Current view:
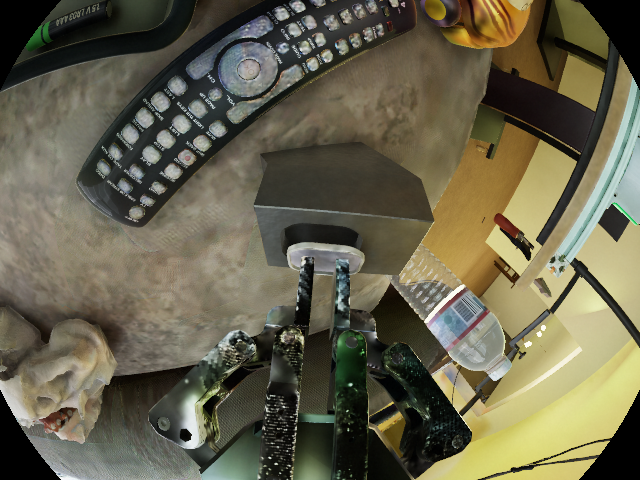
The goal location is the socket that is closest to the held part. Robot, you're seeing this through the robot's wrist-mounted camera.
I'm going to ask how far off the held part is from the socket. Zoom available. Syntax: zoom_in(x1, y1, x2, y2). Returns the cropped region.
zoom_in(240, 170, 400, 330)
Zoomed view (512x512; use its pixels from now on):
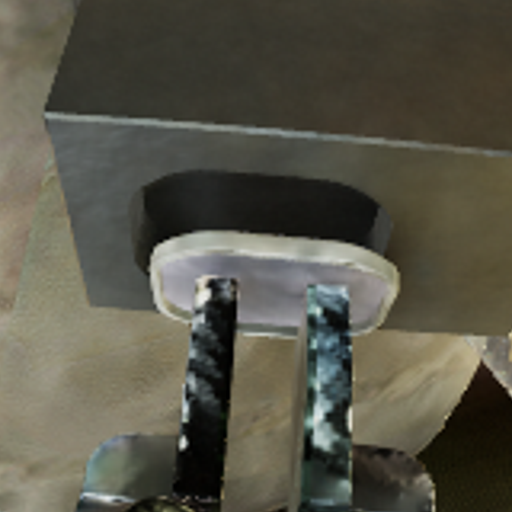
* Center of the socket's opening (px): (257, 245)
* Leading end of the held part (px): (272, 282)
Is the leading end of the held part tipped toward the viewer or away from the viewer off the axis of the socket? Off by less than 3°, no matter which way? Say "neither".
Toward
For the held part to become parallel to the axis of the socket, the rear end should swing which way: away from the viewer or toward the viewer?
Toward
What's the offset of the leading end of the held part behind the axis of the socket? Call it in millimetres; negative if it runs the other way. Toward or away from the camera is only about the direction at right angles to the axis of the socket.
5.8
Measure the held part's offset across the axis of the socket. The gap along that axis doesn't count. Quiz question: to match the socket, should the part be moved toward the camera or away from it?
Toward it
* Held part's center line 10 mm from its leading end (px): (268, 337)
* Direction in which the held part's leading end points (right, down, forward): [0.08, -0.88, 0.47]
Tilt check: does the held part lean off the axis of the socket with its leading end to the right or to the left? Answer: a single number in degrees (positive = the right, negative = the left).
1
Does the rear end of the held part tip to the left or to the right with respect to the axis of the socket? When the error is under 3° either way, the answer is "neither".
neither
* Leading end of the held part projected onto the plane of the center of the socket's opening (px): (273, 266)
